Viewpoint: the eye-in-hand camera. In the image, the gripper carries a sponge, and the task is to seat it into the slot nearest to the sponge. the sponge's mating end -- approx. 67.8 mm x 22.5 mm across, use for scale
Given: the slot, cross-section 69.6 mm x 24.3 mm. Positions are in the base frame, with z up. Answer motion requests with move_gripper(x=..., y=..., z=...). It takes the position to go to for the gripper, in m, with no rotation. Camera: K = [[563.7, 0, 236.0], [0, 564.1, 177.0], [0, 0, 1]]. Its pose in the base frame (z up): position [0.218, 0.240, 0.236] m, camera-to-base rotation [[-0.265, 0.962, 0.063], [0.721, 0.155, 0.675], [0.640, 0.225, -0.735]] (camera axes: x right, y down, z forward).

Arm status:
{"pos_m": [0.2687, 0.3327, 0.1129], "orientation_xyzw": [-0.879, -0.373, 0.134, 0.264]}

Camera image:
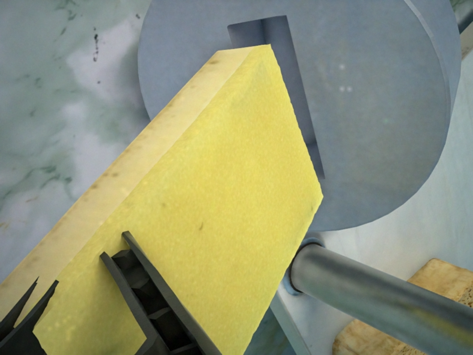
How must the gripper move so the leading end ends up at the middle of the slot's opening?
move_gripper(x=0.2599, y=0.3423, z=0.1020)
